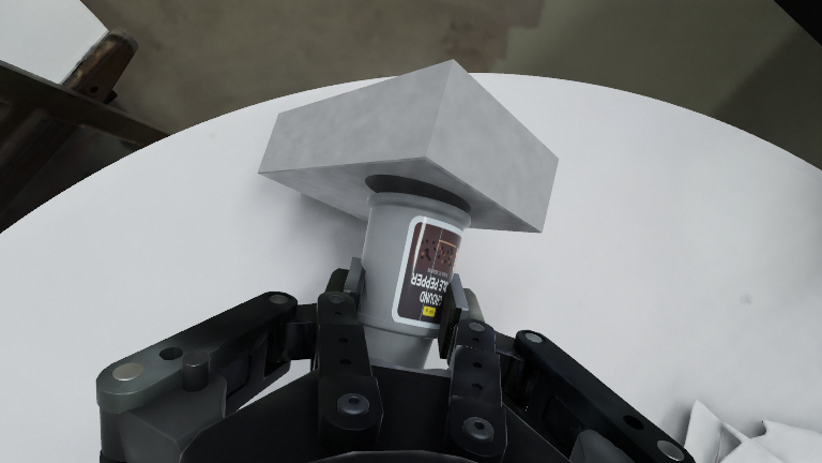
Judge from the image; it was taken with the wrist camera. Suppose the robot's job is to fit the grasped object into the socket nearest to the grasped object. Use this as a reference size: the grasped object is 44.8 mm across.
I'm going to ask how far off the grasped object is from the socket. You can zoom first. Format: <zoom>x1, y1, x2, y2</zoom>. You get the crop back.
<zoom>250, 120, 560, 430</zoom>
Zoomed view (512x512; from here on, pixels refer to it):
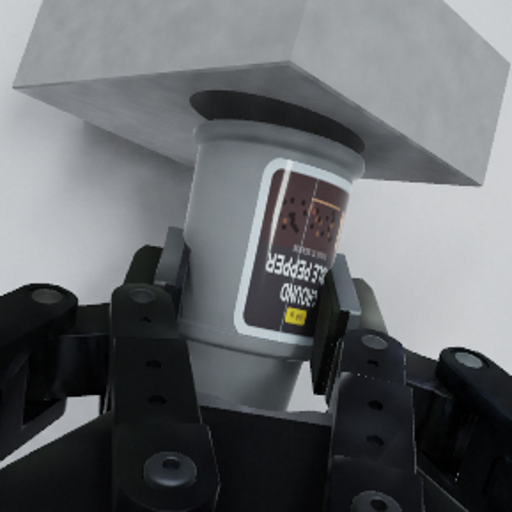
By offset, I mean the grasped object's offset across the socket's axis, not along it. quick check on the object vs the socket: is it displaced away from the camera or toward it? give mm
away from the camera, 4.4 mm
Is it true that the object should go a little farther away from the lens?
No
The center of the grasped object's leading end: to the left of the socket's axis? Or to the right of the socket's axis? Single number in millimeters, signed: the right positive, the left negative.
2.2
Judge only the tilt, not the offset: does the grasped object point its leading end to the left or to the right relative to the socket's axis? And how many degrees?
Left, 3.1°
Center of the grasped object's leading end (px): (280, 145)
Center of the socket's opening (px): (276, 126)
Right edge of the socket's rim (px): (363, 151)
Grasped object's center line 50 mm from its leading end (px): (237, 338)
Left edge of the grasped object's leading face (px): (195, 125)
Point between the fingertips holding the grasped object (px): (253, 268)
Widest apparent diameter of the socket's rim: 182 px
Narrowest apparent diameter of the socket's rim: 47 px
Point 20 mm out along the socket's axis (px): (255, 201)
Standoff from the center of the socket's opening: 3.3 mm
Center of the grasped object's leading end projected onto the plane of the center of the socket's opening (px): (283, 132)
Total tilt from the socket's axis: 3.4°
